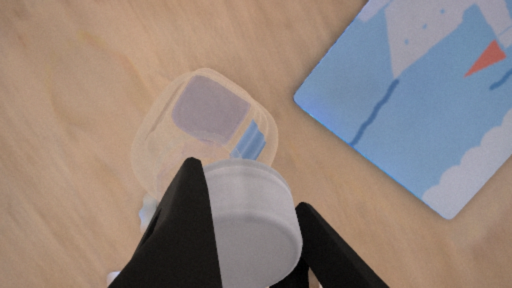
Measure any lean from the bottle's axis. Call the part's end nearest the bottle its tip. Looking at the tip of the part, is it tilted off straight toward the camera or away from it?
Toward
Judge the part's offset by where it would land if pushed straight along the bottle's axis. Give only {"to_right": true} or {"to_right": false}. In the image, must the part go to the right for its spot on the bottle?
{"to_right": false}
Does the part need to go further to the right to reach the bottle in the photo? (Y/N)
N
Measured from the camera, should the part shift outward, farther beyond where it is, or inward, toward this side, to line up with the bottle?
Outward
